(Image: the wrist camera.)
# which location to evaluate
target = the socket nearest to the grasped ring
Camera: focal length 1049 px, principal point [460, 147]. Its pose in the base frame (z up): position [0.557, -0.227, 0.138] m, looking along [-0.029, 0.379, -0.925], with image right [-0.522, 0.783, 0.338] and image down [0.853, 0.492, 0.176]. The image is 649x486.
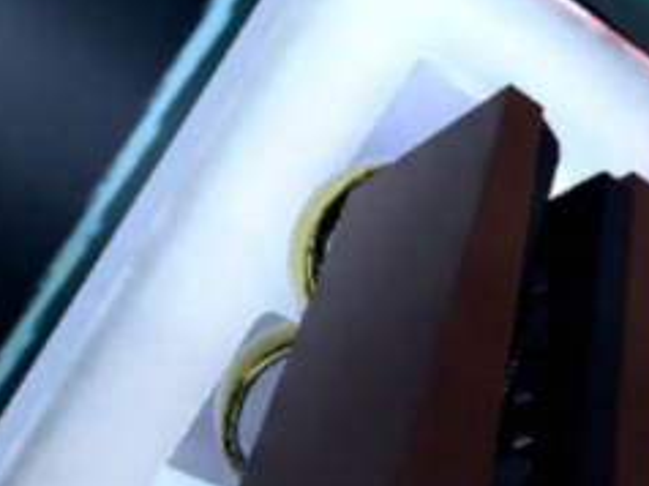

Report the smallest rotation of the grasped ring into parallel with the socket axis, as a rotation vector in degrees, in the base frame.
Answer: [3, 9, 0]
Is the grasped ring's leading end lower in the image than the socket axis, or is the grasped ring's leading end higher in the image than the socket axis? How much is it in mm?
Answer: lower, 5 mm
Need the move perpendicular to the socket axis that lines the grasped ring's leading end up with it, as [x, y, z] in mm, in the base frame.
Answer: [-9.8, 5.9, 0.0]
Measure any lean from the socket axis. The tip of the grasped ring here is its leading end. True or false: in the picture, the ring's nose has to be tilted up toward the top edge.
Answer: True
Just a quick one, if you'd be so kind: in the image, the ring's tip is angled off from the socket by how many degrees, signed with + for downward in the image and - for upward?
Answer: +6°
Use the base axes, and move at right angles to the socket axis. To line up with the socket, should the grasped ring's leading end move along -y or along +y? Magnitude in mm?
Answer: +y, 6 mm
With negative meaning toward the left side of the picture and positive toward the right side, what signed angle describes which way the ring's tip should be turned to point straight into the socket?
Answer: +8°
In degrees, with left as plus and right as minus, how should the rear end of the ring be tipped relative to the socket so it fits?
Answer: +8°
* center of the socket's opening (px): [451, 201]
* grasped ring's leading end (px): [380, 256]
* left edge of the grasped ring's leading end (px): [284, 268]
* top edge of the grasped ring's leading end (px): [374, 157]
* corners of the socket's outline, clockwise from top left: [421, 49], [590, 161], [480, 342], [301, 245]
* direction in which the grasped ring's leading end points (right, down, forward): [-0.46, -0.06, 0.89]
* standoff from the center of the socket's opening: 4 mm
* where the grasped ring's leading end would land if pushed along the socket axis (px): [371, 247]
